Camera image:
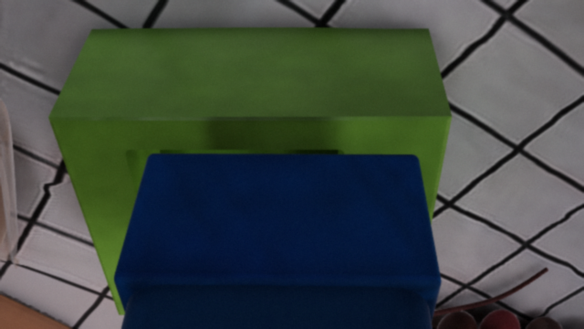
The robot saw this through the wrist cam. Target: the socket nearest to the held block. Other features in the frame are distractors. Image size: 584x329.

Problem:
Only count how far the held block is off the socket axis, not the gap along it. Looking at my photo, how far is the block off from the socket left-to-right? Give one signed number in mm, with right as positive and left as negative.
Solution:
+13.1 mm

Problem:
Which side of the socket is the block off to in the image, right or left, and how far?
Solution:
Right, 13.1 mm

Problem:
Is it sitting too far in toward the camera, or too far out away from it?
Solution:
Too far in toward the camera

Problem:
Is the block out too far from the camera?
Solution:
No

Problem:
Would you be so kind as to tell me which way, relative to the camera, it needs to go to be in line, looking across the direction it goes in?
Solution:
Away from the camera
